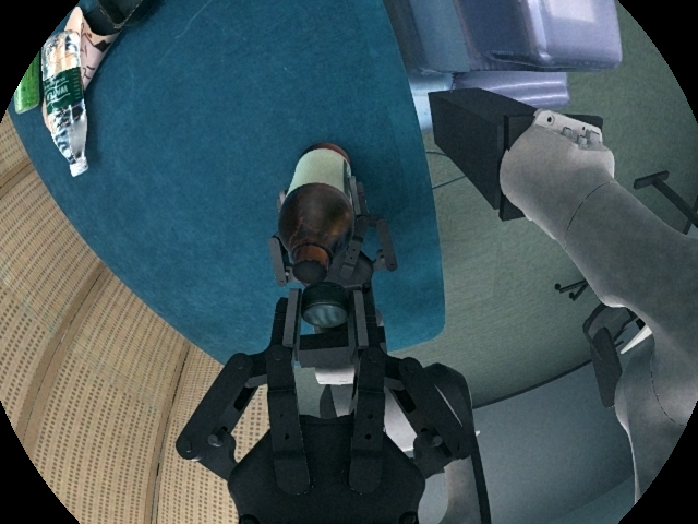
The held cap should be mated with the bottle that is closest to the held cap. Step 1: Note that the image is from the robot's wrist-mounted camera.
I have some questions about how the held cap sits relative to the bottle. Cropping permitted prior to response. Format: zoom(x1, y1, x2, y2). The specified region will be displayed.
zoom(250, 200, 370, 320)
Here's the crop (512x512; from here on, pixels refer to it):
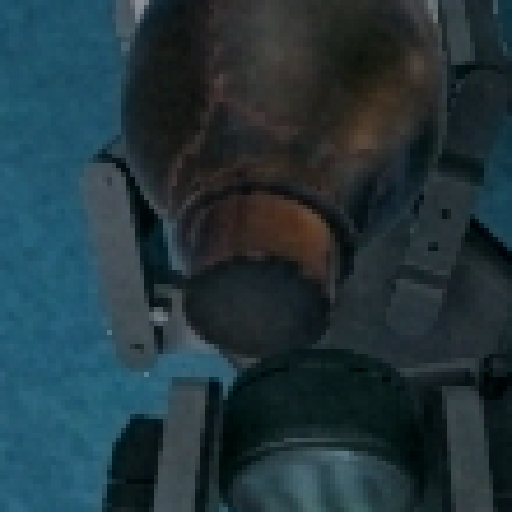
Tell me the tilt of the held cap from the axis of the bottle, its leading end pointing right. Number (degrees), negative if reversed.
-1
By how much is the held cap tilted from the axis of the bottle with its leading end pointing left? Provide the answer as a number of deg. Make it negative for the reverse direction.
1
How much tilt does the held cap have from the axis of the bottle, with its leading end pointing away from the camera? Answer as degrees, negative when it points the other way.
-2
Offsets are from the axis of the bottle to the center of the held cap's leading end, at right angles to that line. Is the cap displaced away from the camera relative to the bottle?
No
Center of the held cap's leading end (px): (322, 408)
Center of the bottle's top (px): (257, 308)
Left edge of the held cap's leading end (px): (224, 402)
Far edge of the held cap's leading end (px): (315, 463)
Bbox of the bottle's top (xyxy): [180, 252, 333, 359]
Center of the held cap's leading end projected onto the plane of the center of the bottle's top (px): (327, 295)
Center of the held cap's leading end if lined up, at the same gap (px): (244, 421)
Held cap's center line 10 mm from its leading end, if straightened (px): (319, 463)
